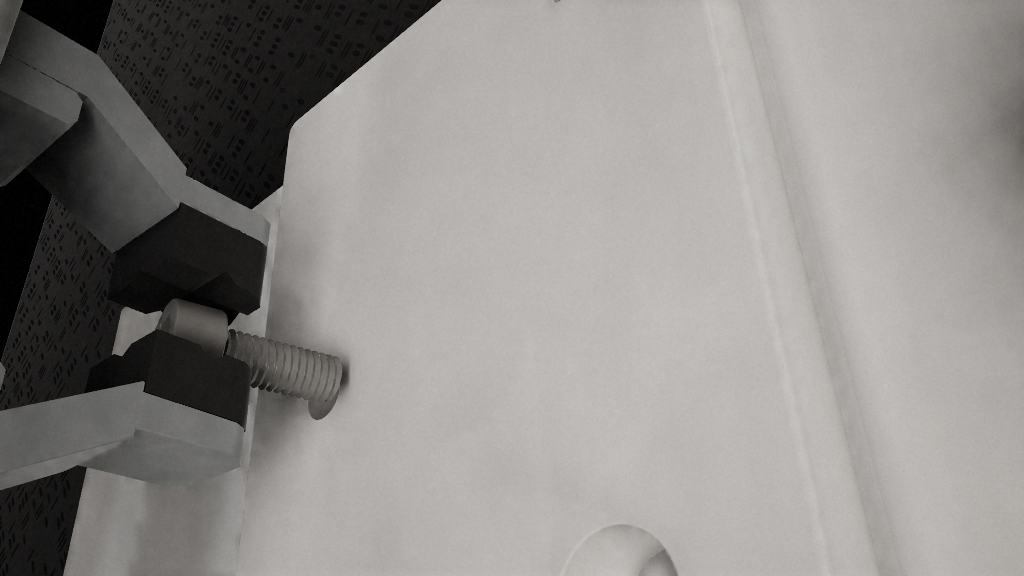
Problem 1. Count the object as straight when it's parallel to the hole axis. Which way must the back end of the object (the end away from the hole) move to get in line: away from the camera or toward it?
Toward it

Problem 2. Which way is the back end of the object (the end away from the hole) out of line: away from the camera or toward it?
Away from the camera

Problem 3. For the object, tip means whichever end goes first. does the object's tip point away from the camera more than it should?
no

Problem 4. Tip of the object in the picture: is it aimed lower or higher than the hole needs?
higher

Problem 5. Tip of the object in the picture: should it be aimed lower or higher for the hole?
lower

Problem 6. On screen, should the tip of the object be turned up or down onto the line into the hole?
down

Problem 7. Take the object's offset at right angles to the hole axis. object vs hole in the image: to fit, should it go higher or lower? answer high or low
low

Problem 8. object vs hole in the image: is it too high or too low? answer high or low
high

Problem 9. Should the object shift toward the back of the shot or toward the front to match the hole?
Toward the back
